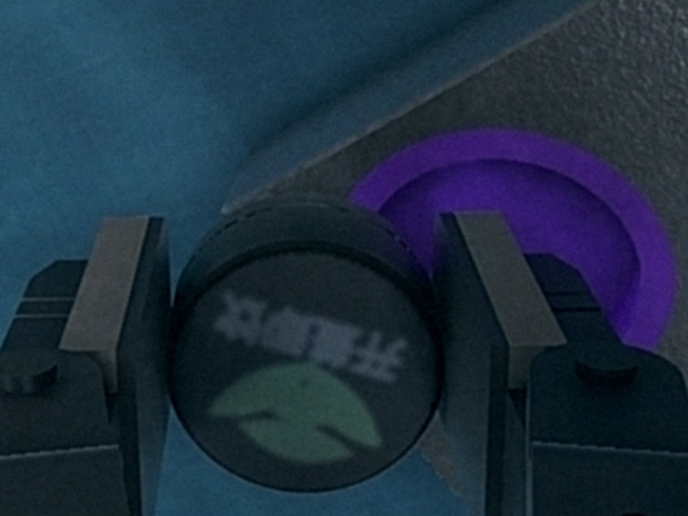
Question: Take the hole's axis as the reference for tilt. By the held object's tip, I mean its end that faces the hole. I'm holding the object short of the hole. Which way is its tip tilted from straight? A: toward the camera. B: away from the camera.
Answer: B
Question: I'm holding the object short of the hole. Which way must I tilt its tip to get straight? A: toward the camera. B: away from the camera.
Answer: A
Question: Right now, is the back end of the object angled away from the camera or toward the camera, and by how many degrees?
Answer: Toward the camera, 14 degrees
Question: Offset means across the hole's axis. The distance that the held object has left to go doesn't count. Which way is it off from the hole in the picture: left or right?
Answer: Left
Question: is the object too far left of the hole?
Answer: yes
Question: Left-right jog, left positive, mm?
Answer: -20.9 mm
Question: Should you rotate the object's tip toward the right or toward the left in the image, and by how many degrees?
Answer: Toward the right, 9°
